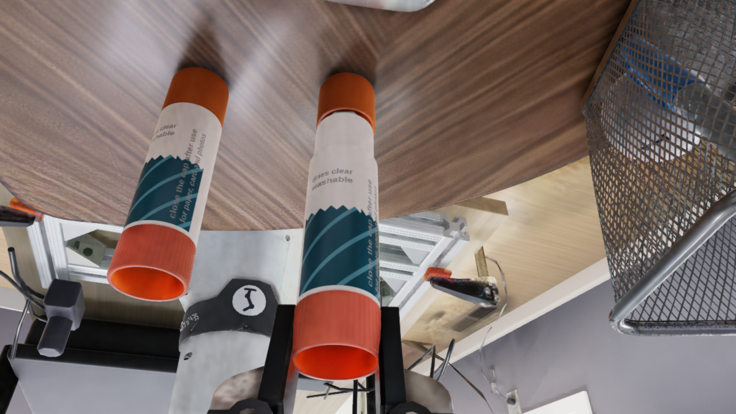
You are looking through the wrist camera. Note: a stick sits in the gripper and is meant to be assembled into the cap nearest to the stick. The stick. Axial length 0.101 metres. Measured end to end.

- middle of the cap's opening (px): (346, 129)
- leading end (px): (345, 128)
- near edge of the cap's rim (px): (346, 108)
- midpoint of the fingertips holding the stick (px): (338, 328)
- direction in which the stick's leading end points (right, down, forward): [0.00, -0.77, 0.64]
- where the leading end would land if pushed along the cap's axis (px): (345, 109)
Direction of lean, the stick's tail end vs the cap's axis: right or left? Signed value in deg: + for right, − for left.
-1
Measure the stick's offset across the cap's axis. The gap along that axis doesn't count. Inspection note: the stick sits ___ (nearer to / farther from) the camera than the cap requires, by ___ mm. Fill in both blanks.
Nearer to, 11.7 mm
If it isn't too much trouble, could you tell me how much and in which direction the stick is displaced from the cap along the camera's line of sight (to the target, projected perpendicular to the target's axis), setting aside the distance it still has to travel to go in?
11.7 mm toward the camera
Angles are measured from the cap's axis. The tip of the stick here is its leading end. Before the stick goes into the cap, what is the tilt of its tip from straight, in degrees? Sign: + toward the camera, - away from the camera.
-4°
